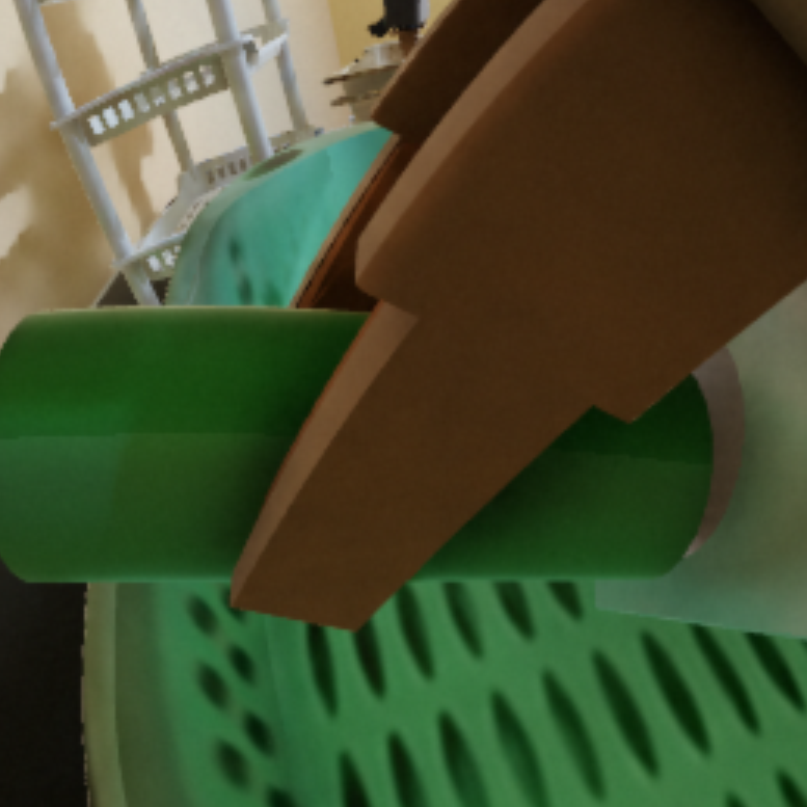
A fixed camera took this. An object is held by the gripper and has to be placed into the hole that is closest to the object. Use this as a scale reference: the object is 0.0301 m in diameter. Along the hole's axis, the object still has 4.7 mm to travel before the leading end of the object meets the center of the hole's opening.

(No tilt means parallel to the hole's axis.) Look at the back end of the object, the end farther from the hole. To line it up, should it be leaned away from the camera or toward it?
Away
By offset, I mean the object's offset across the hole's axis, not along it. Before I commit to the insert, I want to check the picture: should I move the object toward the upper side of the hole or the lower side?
Move it toward the upper side in the picture.
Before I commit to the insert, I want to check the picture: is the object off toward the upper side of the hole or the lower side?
It's off toward the lower side in the picture.
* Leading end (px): (644, 466)
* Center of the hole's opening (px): (673, 439)
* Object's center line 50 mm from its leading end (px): (245, 444)
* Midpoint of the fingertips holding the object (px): (299, 469)
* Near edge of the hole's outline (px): (743, 444)
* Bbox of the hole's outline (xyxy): [621, 321, 744, 559]
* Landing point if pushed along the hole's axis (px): (675, 469)
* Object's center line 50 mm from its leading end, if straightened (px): (247, 446)
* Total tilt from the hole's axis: 3°
